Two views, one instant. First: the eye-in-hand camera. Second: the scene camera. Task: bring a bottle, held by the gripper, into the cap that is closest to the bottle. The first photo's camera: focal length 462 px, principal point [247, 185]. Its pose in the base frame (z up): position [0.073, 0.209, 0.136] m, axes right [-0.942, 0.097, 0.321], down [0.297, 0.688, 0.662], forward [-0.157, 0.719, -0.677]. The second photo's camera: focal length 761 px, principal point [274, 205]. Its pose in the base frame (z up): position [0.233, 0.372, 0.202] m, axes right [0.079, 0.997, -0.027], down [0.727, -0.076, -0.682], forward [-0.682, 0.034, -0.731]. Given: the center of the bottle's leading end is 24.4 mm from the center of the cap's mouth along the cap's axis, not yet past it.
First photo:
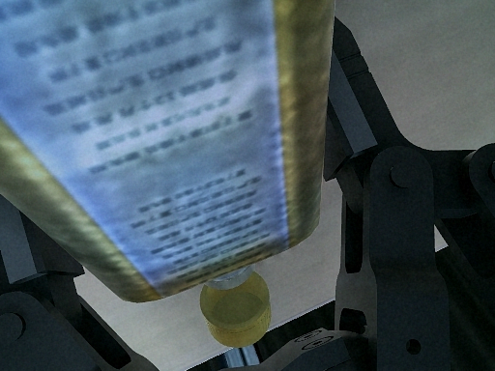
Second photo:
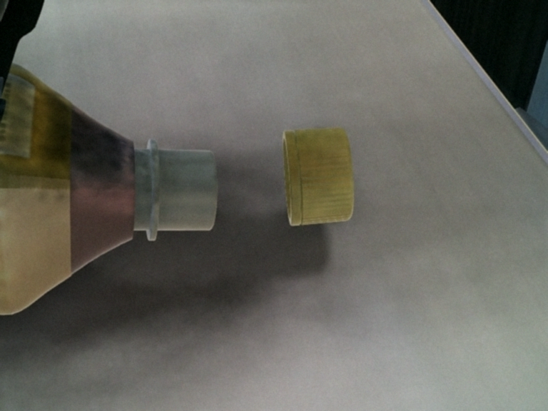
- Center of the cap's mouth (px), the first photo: [234, 296]
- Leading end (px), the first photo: [224, 259]
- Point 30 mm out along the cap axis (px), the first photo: [225, 256]
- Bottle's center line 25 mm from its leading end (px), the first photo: [214, 232]
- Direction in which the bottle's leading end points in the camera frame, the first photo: [0.11, 0.51, 0.85]
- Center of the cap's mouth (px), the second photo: [286, 178]
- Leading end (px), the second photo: [211, 190]
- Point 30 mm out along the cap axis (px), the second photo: [192, 185]
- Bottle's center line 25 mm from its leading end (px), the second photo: [131, 189]
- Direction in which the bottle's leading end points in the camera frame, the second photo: [0.97, 0.00, 0.24]
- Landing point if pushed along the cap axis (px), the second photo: [287, 184]
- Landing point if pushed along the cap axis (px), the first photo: [232, 291]

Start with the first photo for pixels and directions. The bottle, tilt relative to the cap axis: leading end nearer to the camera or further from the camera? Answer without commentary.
Further

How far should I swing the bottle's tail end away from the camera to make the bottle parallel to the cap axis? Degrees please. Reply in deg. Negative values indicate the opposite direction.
12

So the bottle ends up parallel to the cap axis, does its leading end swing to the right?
No

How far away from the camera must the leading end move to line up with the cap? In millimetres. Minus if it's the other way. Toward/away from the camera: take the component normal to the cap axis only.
-3

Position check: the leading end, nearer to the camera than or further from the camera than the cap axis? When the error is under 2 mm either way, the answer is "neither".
Further

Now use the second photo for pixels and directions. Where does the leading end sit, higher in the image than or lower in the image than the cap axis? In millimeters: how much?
2 mm lower

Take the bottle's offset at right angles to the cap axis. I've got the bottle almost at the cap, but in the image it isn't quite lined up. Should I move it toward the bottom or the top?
top
